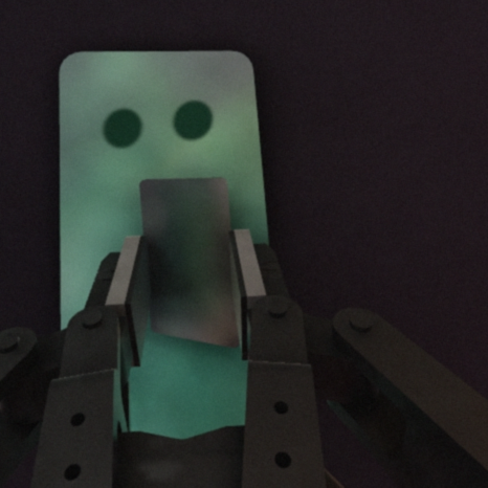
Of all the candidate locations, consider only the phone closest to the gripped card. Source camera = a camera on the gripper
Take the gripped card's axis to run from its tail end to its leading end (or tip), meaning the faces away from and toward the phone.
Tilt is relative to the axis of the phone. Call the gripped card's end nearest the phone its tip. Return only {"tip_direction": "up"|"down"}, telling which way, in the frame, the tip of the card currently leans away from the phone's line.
{"tip_direction": "up"}
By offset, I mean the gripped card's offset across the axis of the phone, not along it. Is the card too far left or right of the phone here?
right
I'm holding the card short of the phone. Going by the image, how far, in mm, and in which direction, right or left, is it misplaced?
10 mm, right
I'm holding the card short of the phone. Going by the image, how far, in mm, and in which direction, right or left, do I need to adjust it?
10 mm, left
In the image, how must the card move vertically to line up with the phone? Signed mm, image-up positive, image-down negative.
+1 mm
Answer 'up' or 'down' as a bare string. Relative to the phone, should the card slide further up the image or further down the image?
up
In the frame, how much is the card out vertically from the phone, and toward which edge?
1 mm, toward the bottom edge
